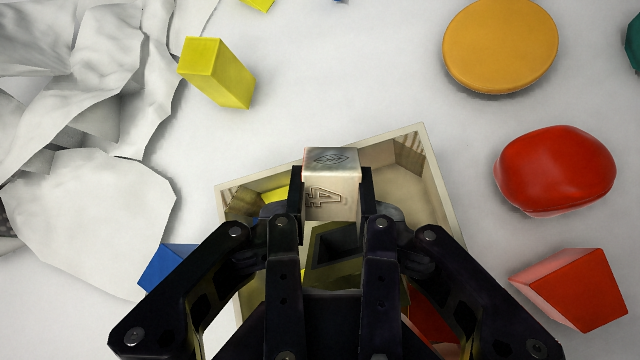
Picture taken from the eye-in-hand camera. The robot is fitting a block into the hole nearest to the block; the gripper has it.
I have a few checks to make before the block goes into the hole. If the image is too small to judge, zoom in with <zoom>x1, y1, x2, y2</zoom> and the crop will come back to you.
<zoom>230, 130, 410, 310</zoom>
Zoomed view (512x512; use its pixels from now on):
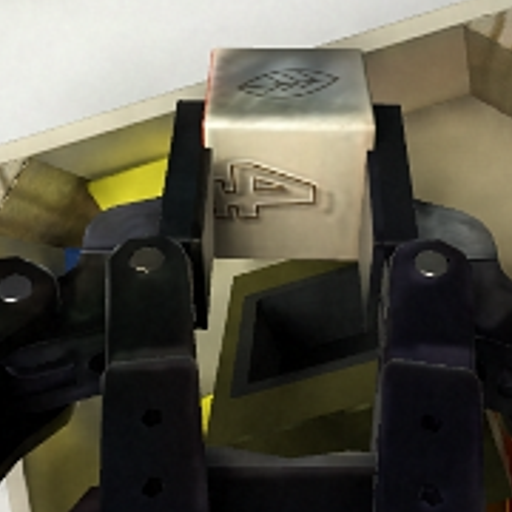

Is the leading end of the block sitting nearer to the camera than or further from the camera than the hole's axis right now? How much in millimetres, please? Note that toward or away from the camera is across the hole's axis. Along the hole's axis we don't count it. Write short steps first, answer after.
Leading end at [284, 214], hole at [325, 318]
Gap along the axis ≈ 25.6 mm
Pushed straight in, it lands at [326, 321]
Its miss has a component of 3.7 px nearer to the camera
Scale that way ≈ 2.41 px/mm
Offset = 3.7 / 2.41 = 1.5 mm
Answer: Nearer, 1.5 mm

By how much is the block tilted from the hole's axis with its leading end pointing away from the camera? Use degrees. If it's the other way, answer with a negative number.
+15

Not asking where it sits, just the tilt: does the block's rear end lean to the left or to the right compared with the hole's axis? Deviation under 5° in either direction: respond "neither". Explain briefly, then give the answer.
Leading end at [284, 214]
20 mm back along its center line: [286, 127]
If it were straight, that would be at [249, 124]
The difference has a component of 33.0 px to the right
At about 5.27 px/mm, that's 33.0 / 5.27 = 6.3 mm
Its rear end leans asin(6.3 / 20) = 18° that way, so its leading end points to the left
Answer: Right
